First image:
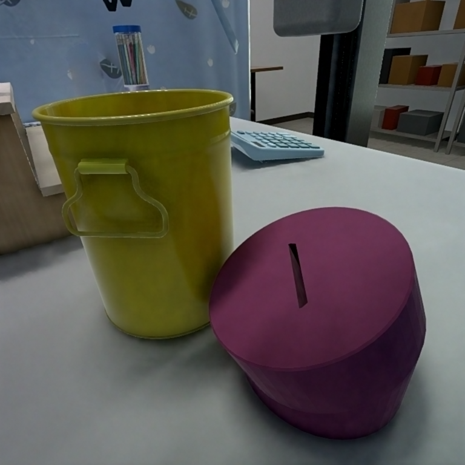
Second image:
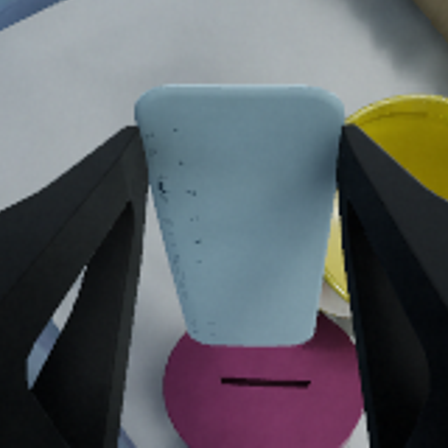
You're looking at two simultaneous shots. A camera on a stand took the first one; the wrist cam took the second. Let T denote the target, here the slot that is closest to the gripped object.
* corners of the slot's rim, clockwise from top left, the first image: (288, 244), (295, 241), (308, 305), (299, 308)
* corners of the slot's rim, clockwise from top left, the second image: (219, 376), (310, 380), (310, 388), (218, 383)

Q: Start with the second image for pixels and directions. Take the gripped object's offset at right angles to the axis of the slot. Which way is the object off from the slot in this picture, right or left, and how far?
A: Left, 3.4 mm

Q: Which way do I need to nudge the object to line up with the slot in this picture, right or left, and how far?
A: Right, 3.4 mm
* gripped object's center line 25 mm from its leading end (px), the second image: (249, 315)
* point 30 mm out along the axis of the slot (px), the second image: (262, 362)
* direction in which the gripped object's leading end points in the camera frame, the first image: [0.45, 0.74, 0.50]
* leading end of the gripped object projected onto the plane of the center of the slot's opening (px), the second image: (259, 410)

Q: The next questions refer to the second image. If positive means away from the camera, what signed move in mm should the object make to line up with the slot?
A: +13.4 mm

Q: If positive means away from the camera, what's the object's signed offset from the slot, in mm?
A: -13.4 mm
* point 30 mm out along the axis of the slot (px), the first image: (271, 220)
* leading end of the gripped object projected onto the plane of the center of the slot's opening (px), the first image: (328, 263)
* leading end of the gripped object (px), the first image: (237, 49)
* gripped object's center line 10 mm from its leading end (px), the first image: (220, 9)
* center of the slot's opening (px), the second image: (264, 383)
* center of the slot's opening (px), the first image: (297, 271)
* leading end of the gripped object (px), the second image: (251, 345)

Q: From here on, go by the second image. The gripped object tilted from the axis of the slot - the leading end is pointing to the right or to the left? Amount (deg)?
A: left, 1°

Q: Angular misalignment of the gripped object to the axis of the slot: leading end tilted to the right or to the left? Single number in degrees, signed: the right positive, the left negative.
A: -1

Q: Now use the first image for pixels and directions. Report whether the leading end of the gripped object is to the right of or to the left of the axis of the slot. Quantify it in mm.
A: right, 13.5 mm

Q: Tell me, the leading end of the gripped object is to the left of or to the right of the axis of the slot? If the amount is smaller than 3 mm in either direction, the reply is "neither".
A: right
